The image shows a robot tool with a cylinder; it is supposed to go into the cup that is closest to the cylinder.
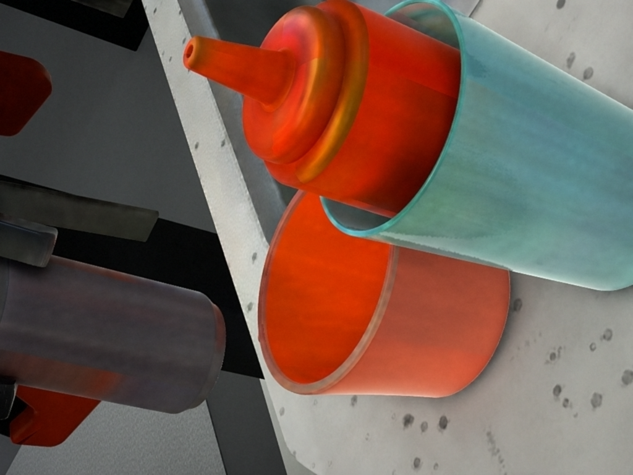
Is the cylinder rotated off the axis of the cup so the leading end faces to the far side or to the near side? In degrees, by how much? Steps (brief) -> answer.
If it were straight, the cylinder would be seen about 64° from end-on
It's seen about 64° from end-on
Its rear end leans 64 - 64 = 0°
=> 0°
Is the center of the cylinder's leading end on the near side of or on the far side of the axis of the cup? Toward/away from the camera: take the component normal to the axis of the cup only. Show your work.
Leading end at (199, 355), cup at (320, 272)
Gap along the axis ≈ 28.5 mm
Pushed straight in, it lands at (306, 380)
Its miss has a component of 12.8 px to the near side
Scale that way ≈ 2.19 px/mm
Offset = 12.8 / 2.19 = 5.8 mm
=> Near side
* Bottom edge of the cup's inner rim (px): (292, 382)
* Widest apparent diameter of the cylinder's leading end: 113 px
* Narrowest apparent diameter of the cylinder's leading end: 50 px
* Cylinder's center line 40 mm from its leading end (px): (28, 317)
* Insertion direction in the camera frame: [0.83, 0.25, 0.50]
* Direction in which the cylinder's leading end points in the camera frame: [0.83, 0.24, 0.50]
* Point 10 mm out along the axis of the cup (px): (285, 262)
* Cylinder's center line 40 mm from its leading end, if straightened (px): (28, 316)
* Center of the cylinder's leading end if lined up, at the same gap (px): (216, 242)
